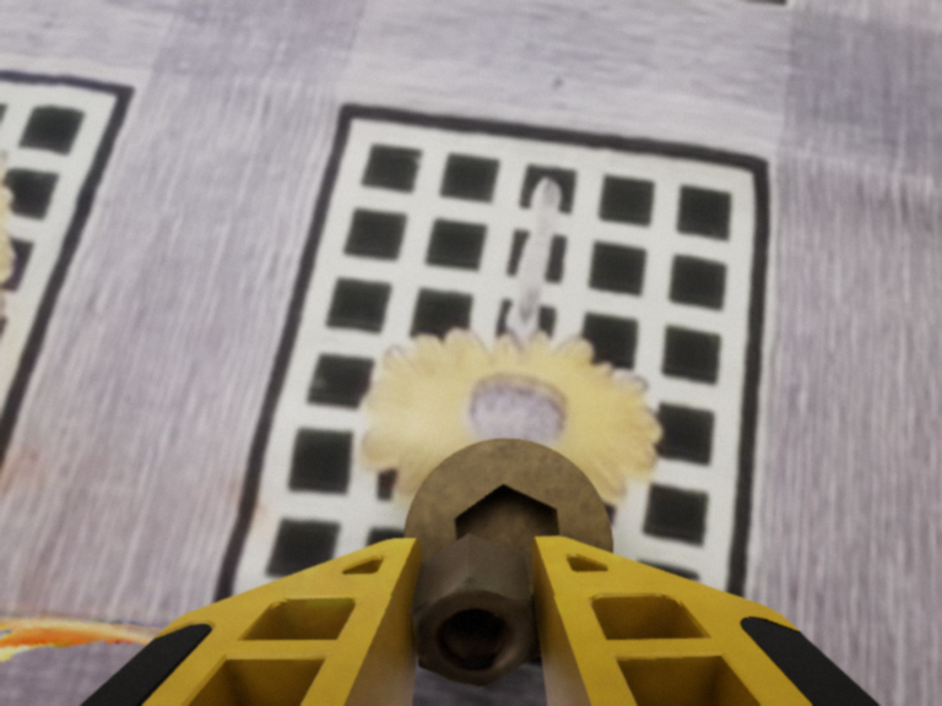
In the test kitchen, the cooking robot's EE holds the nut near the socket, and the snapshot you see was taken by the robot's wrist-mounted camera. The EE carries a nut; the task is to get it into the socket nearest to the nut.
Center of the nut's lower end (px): (474, 583)
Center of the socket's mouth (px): (508, 544)
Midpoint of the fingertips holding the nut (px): (473, 561)
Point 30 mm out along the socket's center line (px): (520, 567)
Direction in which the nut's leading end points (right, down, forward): [0.01, -0.26, 0.97]
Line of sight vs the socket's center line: 6 degrees
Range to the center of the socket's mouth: 10.9 cm
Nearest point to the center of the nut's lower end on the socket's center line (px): (509, 547)
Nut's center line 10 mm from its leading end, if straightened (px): (473, 593)
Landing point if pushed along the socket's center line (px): (474, 578)
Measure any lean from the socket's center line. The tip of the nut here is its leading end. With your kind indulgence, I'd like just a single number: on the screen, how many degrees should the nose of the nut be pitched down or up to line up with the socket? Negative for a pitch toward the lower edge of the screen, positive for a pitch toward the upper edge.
-29°
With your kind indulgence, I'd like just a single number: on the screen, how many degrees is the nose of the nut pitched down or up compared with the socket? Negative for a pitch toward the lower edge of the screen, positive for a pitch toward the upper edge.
+29°
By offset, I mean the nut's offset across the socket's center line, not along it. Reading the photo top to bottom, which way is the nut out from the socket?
Toward the bottom
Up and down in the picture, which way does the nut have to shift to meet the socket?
Up
